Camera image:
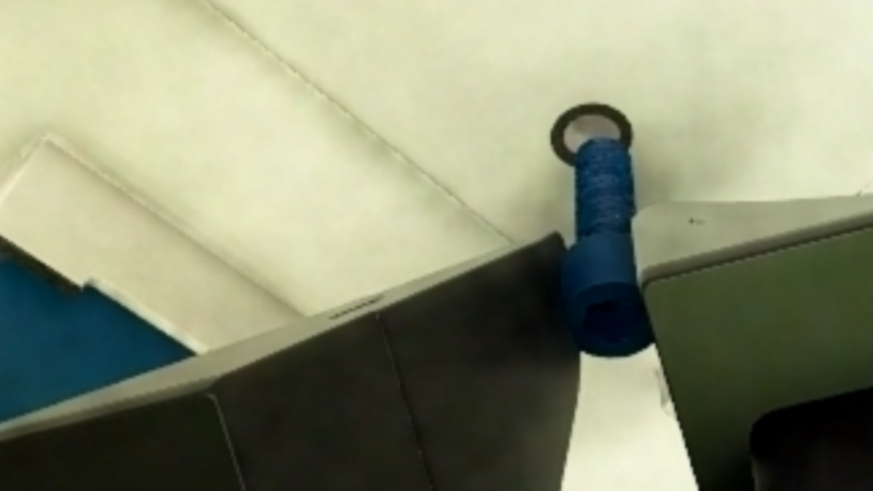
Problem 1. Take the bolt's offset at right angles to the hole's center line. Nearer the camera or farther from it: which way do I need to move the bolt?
Farther from it.
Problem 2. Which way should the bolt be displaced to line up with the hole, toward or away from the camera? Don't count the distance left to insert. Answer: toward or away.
away
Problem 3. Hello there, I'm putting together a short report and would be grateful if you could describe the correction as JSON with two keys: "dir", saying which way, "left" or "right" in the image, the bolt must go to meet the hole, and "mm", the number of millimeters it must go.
{"dir": "left", "mm": 1}
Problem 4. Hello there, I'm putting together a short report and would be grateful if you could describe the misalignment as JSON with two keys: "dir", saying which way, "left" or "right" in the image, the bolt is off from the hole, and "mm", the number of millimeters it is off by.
{"dir": "right", "mm": 1}
